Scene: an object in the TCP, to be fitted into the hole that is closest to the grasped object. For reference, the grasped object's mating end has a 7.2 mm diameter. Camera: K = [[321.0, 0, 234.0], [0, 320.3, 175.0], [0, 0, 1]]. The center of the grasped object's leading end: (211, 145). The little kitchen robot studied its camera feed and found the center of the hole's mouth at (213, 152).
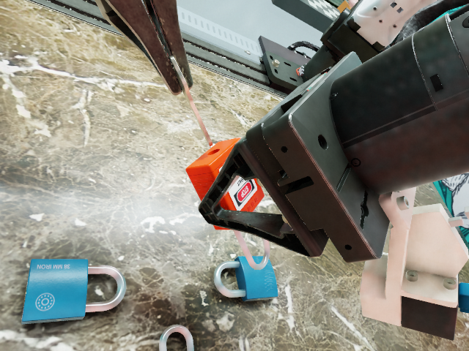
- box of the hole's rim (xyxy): [207, 148, 219, 155]
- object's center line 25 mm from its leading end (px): (193, 107)
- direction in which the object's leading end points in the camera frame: [0.39, 0.87, 0.31]
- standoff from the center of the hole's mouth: 4.4 mm
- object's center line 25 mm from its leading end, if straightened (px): (193, 107)
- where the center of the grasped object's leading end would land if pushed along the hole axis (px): (214, 151)

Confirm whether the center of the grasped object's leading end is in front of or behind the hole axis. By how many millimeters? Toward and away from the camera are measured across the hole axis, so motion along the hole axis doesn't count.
Unclear from this view: somewhere between 5.0 mm in front and 6.0 mm behind. A closer look or another angle would help.

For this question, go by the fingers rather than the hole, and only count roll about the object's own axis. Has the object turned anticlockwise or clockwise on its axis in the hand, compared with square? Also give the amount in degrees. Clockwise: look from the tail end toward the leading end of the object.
Can't tell exactly from this view: probably between 32° clockwise and 8° anticlockwise. A closer look or another angle would help.

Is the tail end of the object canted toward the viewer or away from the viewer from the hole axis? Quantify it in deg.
2° away
